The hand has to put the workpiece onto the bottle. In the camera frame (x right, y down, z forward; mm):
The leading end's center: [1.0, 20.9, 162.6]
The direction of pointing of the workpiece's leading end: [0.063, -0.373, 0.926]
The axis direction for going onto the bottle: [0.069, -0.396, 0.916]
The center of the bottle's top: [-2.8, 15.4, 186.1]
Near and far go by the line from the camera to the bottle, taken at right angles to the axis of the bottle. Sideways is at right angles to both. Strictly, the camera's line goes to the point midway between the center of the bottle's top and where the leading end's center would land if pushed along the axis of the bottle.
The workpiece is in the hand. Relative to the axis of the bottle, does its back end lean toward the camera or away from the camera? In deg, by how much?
1 degree toward
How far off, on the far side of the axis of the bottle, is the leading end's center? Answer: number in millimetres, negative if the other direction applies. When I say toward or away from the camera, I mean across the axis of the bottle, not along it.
-4.9
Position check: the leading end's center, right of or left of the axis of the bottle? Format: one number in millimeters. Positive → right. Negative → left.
4.8
